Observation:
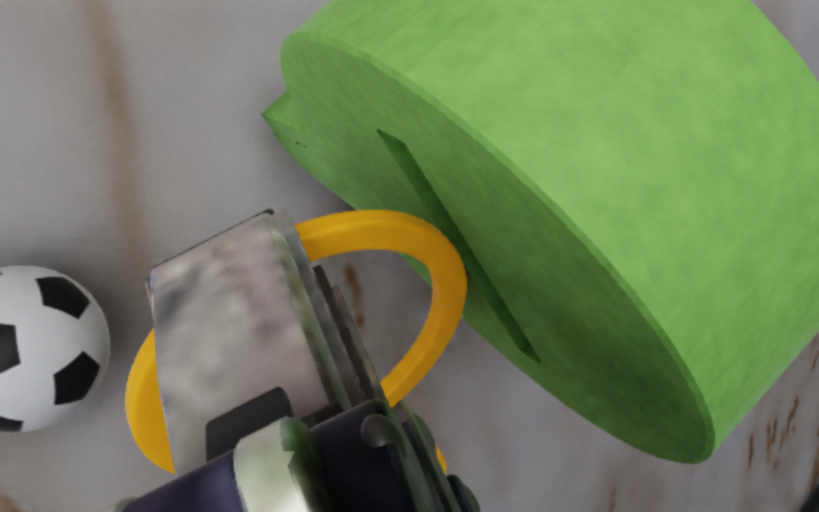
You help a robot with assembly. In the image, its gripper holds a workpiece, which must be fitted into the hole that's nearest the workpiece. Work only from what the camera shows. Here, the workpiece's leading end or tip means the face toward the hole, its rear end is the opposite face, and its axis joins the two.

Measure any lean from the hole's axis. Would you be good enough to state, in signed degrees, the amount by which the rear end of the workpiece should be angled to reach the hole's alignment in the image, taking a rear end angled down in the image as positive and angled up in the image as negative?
+10°
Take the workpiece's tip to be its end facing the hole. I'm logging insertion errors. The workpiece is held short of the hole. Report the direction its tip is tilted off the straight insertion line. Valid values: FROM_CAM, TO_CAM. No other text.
TO_CAM
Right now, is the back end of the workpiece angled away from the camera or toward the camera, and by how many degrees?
Away from the camera, 4 degrees
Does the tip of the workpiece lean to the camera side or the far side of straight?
It leans to the camera side, by 4°.
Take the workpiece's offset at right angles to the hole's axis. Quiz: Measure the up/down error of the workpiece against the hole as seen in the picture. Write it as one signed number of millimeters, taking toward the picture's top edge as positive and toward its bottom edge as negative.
+2.4 mm
